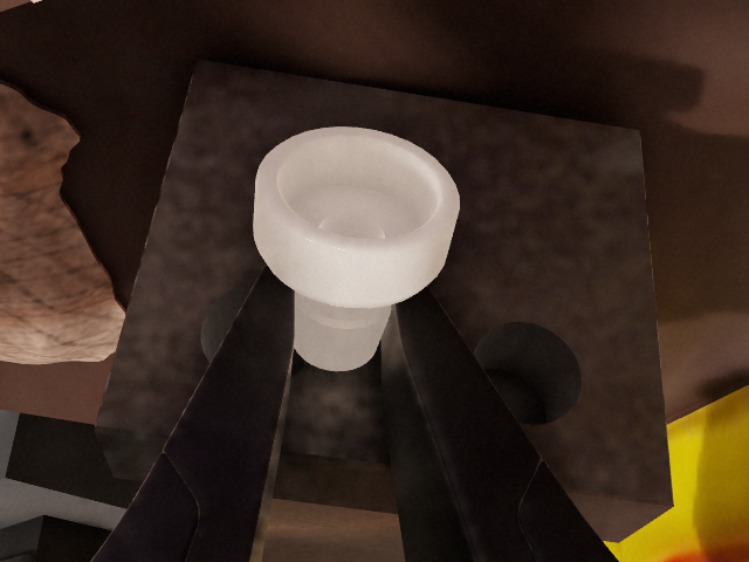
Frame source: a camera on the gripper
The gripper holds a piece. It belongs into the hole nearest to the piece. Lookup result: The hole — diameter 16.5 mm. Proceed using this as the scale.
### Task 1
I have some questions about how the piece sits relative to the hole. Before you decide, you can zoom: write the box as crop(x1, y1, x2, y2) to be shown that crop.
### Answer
crop(70, 80, 480, 490)
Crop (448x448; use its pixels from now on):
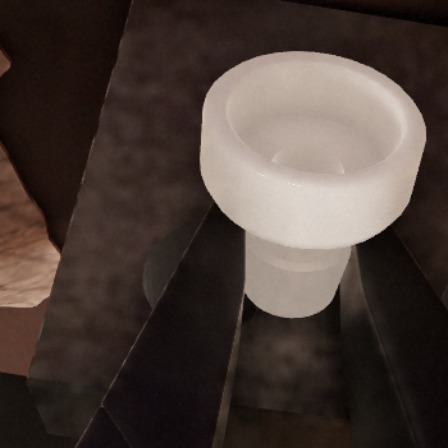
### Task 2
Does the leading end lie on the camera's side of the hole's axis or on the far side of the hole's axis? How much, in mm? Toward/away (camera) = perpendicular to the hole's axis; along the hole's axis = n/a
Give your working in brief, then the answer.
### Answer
Leading end at (288, 285), hole at (206, 276)
Gap along the axis ≈ 2.8 mm
Pushed straight in, it lands at (286, 294)
Its miss has a component of 9.5 px towards the camera
Scale that way ≈ 6.77 px/mm
Offset = 9.5 / 6.77 = 1.4 mm
So: camera's side, 1.4 mm
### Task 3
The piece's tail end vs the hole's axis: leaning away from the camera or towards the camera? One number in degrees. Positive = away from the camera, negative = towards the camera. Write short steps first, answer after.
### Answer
If it were straight, the piece would be seen about 27° from end-on
It's seen about 42° from end-on
Its tail end leans 42 - 27 = 15° away from the camera, so its leading end points towards the camera
So: 15
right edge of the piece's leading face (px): (336, 290)
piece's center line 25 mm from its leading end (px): (313, 135)
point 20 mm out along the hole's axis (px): (208, 197)
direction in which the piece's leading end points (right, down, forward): [-0.14, 0.72, 0.68]
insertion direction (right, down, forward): [-0.13, 0.51, 0.85]
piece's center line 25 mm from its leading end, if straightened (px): (309, 181)
